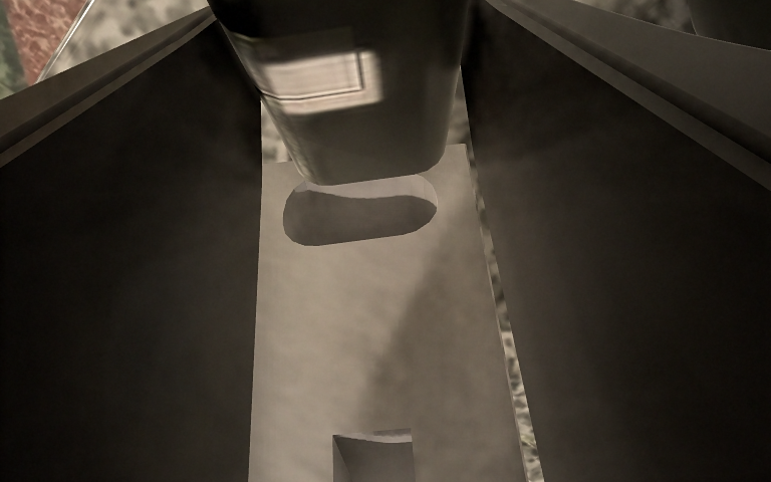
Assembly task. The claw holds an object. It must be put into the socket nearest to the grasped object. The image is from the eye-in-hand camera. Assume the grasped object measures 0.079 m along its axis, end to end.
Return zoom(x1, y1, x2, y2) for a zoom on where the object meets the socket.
zoom(160, 0, 580, 420)
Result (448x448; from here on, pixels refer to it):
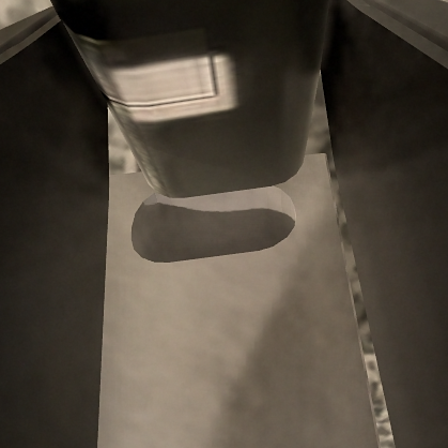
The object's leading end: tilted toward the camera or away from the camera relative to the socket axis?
away
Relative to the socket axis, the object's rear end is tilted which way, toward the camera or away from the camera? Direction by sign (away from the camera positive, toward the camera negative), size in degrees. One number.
-22.6
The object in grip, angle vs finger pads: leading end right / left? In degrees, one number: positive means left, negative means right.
0.8
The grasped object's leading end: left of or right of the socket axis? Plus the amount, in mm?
right, 3.3 mm
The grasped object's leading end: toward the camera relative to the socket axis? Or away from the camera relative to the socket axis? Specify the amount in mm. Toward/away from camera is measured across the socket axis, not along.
away, 0.4 mm
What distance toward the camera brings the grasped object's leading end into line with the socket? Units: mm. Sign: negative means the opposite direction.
0.4
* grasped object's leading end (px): [224, 156]
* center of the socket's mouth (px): [213, 219]
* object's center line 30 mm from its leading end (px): [207, 56]
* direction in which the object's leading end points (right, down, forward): [0.04, 0.22, 0.97]
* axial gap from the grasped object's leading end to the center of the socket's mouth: 14.0 mm
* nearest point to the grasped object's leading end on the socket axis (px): [202, 161]
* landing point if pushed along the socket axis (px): [232, 214]
